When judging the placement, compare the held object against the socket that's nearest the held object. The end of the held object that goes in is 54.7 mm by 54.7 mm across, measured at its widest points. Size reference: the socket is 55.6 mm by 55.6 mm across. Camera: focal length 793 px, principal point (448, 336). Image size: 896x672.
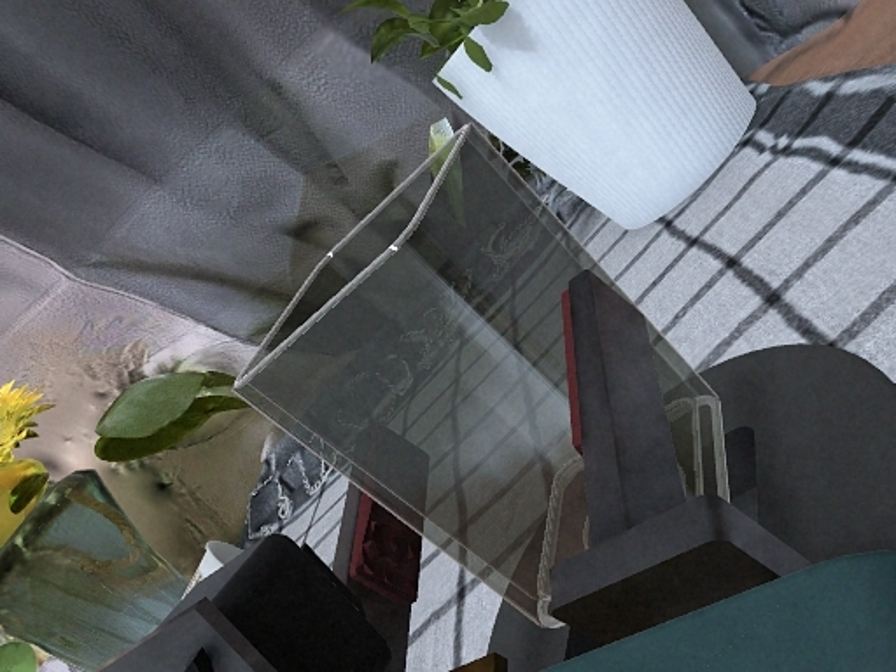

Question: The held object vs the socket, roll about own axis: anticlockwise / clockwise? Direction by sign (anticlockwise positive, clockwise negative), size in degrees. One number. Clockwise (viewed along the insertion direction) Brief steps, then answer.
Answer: Across its leading end, its midline runs from (552, 550) to (729, 463)
Matched to the socket, that would run from (552, 546) to (730, 468)
So it's rolled about 3° anticlockwise
Answer: 3
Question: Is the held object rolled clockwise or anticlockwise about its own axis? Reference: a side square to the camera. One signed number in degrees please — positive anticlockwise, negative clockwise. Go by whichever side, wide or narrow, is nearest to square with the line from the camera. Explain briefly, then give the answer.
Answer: Across its leading end, its midline runs from (552, 550) to (729, 463)
Square to the camera, that would run from (559, 591) to (709, 429)
So it's rolled about 34° clockwise
Answer: -34
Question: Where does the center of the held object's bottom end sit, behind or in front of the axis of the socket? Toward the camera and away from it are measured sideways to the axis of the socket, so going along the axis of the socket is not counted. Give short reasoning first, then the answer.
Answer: Leading end at (634, 510), socket at (659, 548)
Gap along the axis ≈ 7.5 mm
Pushed straight in, it lands at (655, 528)
Its miss has a component of 15.4 px away from the viewer
Scale that way ≈ 2.29 px/mm
Offset = 15.4 / 2.29 = 6.7 mm
Answer: behind
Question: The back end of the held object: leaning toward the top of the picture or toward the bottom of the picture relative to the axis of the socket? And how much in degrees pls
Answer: 2° up
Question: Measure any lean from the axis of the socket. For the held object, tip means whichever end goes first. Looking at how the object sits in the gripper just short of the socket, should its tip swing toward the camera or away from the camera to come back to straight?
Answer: Its tip should swing 4° toward the camera.
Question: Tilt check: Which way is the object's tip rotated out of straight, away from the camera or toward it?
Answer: The tip is rotated 4° away from the camera.
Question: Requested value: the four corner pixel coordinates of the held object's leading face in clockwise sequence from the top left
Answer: (562, 478), (722, 390), (739, 557), (539, 639)
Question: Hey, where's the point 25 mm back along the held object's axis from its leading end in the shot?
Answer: (566, 446)
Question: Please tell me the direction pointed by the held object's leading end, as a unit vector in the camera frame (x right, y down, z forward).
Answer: [0.71, 0.66, 0.27]
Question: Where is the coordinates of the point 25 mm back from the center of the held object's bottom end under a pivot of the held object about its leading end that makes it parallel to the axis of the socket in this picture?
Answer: (560, 448)
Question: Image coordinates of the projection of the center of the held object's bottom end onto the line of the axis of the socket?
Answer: (637, 530)
